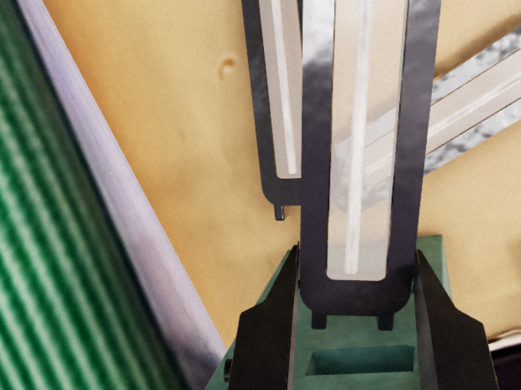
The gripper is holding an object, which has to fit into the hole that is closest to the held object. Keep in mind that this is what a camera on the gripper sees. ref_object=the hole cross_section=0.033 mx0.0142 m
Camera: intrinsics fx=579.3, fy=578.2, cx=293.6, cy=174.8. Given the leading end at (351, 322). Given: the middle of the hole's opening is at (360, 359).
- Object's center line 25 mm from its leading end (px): (355, 251)
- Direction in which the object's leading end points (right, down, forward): [-0.01, 0.92, 0.40]
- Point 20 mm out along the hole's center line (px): (348, 302)
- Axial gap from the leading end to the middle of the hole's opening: 13 mm
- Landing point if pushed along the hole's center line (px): (358, 360)
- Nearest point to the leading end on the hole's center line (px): (352, 321)
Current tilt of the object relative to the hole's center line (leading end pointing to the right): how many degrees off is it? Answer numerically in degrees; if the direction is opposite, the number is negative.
-12
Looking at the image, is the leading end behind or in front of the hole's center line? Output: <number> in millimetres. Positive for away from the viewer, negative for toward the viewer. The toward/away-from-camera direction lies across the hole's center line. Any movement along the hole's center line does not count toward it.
0
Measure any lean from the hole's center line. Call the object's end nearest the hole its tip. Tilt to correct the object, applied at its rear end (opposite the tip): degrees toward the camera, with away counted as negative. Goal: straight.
-10°
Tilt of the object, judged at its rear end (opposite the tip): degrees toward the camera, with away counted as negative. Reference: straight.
10°
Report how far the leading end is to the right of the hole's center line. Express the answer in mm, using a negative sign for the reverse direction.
0
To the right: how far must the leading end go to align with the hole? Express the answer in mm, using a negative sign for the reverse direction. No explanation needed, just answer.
0
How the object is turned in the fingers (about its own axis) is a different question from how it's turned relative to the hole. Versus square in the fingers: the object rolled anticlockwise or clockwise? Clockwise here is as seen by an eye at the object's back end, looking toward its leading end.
Anticlockwise
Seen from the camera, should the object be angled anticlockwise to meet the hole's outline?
No
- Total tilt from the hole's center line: 15°
